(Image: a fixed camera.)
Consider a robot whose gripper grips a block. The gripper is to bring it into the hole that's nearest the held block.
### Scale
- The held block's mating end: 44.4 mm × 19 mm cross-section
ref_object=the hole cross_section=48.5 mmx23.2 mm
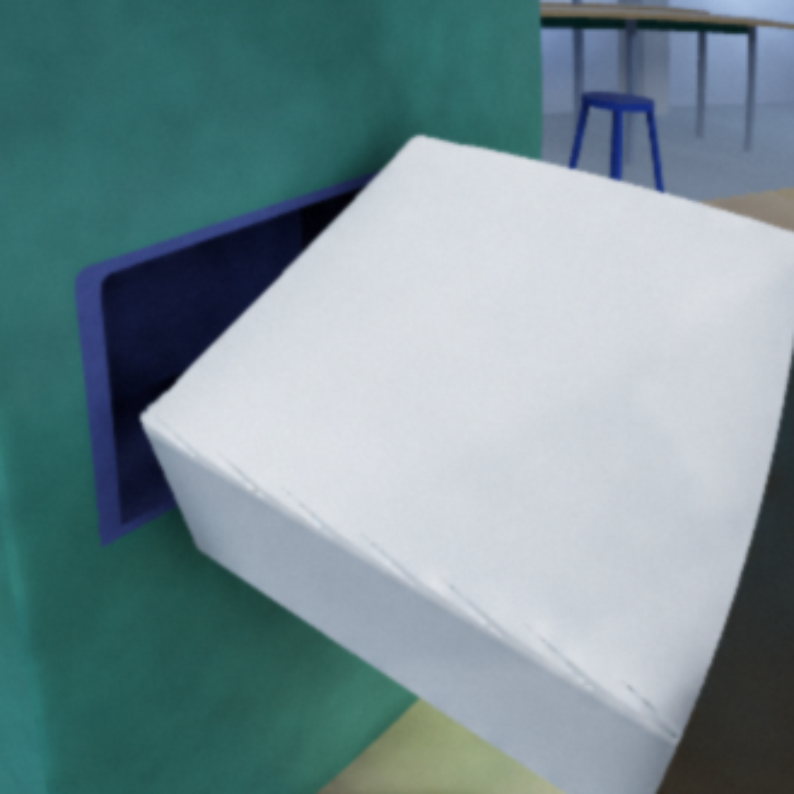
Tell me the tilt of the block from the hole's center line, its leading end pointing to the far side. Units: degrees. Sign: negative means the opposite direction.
-3.0
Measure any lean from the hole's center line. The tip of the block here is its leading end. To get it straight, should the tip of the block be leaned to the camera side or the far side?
Lean it 3.0° to the far side.
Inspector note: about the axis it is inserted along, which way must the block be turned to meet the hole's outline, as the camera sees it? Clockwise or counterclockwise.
clockwise
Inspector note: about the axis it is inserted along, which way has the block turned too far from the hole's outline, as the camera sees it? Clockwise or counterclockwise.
counterclockwise
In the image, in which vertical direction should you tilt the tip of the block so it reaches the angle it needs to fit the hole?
Down
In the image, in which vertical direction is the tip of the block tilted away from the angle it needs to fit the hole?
Up
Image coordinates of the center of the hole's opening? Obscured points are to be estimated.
[299, 323]
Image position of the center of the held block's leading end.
[313, 326]
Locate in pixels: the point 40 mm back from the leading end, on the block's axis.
[707, 489]
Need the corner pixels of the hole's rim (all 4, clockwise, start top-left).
[98, 277], [425, 165], [419, 352], [121, 526]
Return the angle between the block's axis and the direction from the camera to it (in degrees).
58.6°
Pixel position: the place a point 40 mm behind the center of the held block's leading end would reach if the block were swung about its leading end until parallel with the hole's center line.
[714, 466]
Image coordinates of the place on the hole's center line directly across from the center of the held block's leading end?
[316, 328]
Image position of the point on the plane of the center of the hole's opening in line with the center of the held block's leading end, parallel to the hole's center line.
[296, 321]
